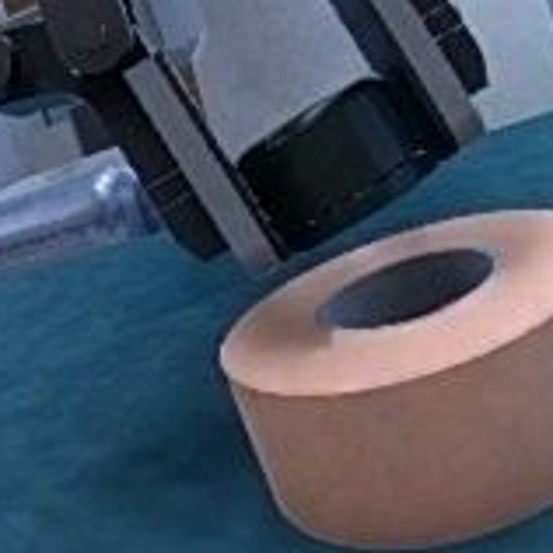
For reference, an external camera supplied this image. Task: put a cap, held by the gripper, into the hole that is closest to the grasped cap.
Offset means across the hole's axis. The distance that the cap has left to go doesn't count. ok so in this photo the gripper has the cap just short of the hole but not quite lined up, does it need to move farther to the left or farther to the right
farther to the right
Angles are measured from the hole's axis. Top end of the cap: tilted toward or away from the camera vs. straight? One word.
away
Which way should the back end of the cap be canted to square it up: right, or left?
It should be canted right.
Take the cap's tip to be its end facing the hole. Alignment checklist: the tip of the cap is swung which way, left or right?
right
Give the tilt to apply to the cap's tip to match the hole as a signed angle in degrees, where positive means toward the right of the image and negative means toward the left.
-13°
